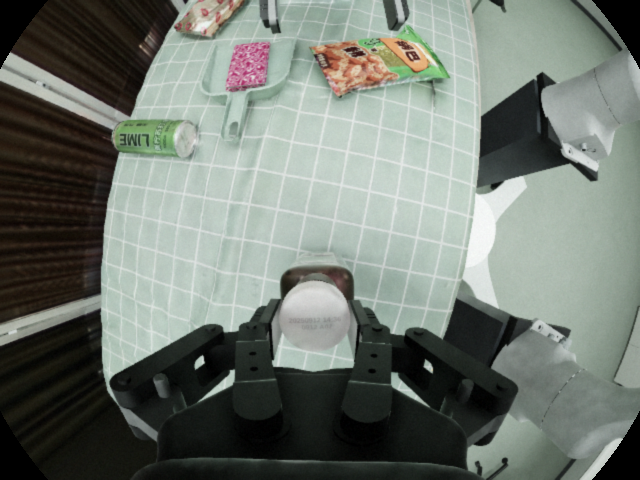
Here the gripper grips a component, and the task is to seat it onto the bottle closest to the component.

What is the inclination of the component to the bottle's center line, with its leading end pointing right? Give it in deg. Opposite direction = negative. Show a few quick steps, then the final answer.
Leading end at [314, 312]
10 mm back along its center line: [314, 318]
If it were straight, that would be at [314, 317]
The difference has a component of 0.6 px right
At about 1.72 px/mm, that's 0.6 / 1.72 = 0.3 mm
Its back end leans asin(0.3 / 10) = 2° that way, so its leading end points left
Answer: -2
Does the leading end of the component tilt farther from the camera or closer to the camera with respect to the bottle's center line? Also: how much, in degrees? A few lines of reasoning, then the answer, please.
Leading end at [314, 312]
10 mm back along its center line: [314, 318]
If it were straight, that would be at [314, 317]
The difference has a component of 1.1 px farther from the camera
At about 1.58 px/mm, that's 1.1 / 1.58 = 0.7 mm
Its back end leans asin(0.7 / 10) = 4° that way, so its leading end points closer to the camera
Answer: Closer, 4°
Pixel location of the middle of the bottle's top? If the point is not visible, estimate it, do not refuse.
[315, 303]
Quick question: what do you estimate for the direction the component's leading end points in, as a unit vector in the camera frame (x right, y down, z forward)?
[-0.01, -0.11, 0.99]
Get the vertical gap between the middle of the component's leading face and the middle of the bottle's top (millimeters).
17.4 mm
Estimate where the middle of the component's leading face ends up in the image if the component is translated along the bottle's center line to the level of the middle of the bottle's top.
[315, 304]
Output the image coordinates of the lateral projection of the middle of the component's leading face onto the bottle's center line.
[314, 311]
